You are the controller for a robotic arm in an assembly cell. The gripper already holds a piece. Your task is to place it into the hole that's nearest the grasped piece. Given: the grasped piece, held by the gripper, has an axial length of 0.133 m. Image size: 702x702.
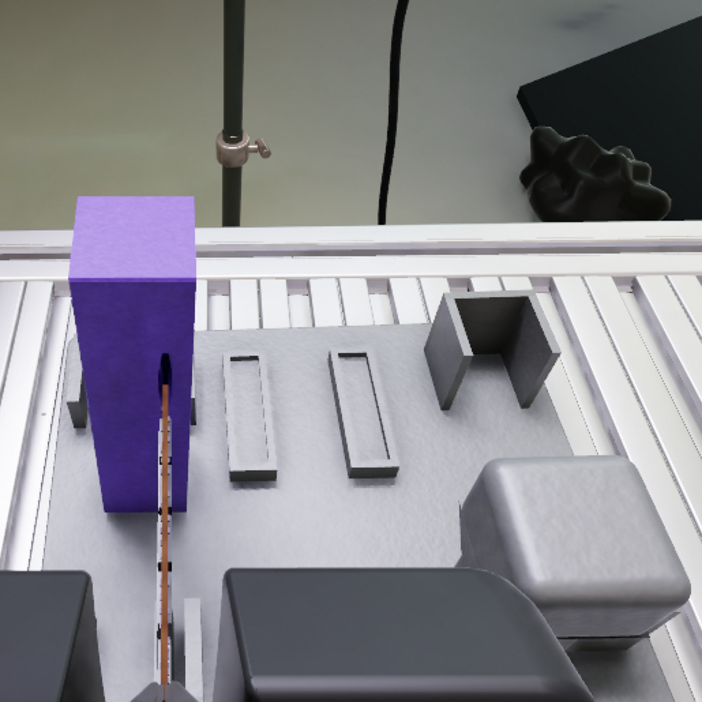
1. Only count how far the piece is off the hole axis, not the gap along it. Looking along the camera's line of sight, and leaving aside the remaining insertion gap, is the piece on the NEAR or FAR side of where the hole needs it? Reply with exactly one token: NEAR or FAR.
NEAR
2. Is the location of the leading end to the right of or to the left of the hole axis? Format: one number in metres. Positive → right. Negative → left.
0.0002
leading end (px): (165, 415)
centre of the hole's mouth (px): (165, 383)
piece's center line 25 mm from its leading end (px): (165, 499)
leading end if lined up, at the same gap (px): (165, 422)
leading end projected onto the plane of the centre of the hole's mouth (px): (165, 376)
